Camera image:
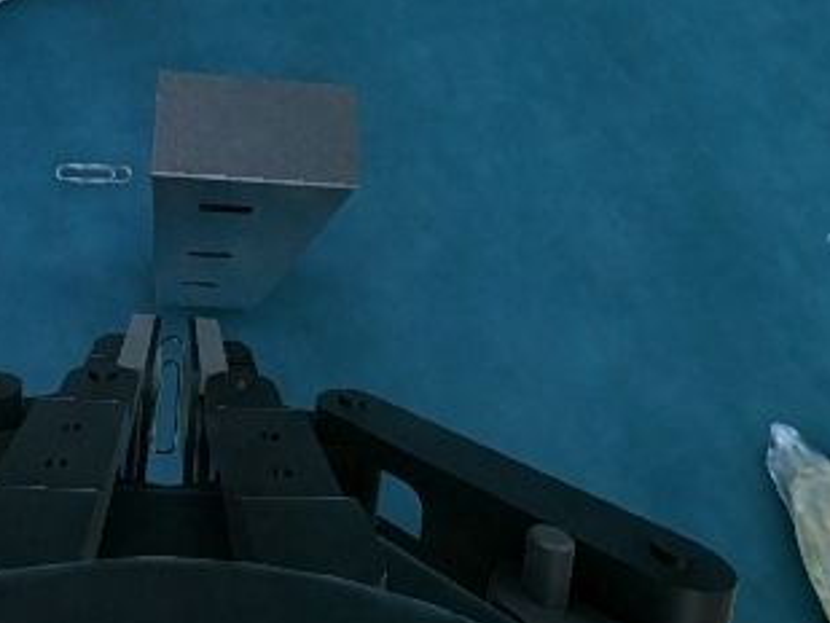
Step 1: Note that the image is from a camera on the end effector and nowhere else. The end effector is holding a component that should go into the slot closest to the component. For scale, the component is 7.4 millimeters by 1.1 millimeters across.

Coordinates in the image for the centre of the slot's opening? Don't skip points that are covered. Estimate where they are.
[210, 254]
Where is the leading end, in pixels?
[173, 336]
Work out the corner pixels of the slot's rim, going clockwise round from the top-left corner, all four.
[187, 251], [234, 253], [232, 258], [186, 255]
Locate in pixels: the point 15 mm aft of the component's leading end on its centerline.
[168, 397]
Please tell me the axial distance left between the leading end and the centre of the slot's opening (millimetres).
20.7
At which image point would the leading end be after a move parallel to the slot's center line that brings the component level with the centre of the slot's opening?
[178, 253]
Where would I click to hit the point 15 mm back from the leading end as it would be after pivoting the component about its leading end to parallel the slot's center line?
[169, 400]
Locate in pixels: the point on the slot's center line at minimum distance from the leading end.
[206, 337]
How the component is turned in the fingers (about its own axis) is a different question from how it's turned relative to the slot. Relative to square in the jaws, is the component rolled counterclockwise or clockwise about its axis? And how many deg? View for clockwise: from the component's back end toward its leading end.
Unclear from this view: somewhere between 22 degrees clockwise and 20 degrees counterclockwise. A closer look or another angle would help.
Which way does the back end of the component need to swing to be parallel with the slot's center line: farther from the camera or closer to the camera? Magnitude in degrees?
15 degrees farther
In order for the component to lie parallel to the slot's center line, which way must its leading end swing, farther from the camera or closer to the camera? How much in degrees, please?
15 degrees closer
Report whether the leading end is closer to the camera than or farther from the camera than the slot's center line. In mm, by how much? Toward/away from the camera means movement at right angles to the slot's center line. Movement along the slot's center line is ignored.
Can't tell exactly from this view: somewhere between 5.0 mm closer and 8.0 mm farther. I'd look again from closer, or from another side.
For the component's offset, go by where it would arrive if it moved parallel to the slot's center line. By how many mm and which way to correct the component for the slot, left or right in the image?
8.0 mm right
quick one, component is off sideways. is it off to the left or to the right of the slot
to the left
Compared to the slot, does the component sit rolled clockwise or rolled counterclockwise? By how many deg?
Unclear from this view: somewhere between 16 degrees clockwise and 25 degrees counterclockwise. I'd look again from closer, or from another side.
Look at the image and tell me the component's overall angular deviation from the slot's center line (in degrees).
15
